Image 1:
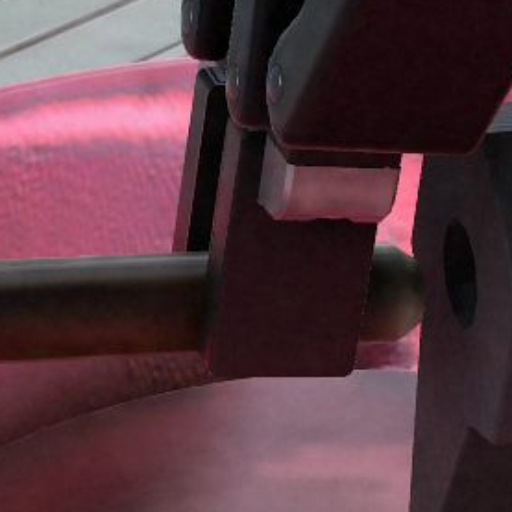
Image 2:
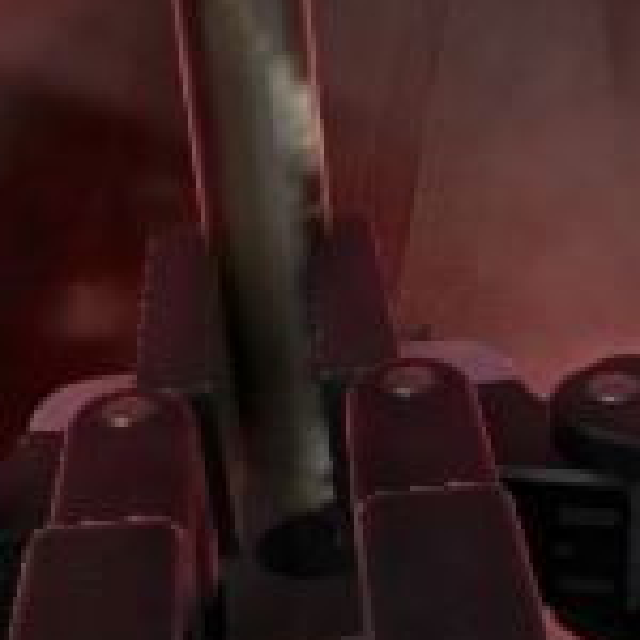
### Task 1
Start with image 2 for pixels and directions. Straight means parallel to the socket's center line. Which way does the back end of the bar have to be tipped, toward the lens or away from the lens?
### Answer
Away from the lens
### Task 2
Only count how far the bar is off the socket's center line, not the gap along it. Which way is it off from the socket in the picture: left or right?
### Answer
Left
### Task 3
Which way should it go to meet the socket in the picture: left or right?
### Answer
Right
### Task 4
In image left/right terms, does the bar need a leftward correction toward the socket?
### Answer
No
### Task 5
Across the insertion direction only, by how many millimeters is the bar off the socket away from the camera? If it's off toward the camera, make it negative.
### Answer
+1.6 mm
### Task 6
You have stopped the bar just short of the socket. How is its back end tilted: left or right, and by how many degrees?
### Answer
Left, 2°
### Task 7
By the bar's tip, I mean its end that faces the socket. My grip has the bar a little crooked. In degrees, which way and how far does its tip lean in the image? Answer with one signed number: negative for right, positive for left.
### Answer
-2°
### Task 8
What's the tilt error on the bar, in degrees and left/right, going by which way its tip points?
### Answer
2° right
